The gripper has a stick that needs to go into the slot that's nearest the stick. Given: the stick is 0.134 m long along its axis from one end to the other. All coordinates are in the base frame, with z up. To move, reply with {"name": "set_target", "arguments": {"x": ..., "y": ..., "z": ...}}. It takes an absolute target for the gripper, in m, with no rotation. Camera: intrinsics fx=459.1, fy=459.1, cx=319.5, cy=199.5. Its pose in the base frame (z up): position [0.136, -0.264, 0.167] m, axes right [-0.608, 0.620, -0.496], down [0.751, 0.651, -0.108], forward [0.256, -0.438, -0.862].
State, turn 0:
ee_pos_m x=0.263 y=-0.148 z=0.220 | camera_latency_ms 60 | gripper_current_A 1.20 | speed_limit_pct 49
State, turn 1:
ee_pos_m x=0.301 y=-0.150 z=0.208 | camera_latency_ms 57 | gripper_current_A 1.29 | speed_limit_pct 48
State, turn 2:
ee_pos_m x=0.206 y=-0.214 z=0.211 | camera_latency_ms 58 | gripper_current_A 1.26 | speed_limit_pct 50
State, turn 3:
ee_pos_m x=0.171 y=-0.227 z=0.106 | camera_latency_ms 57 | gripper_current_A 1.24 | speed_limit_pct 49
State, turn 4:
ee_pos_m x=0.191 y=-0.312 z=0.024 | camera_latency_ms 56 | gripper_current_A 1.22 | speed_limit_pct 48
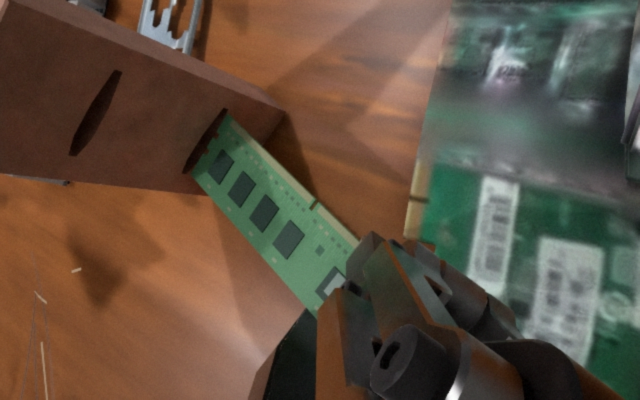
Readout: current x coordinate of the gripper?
0.191
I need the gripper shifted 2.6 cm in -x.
{"name": "set_target", "arguments": {"x": 0.165, "y": -0.312, "z": 0.024}}
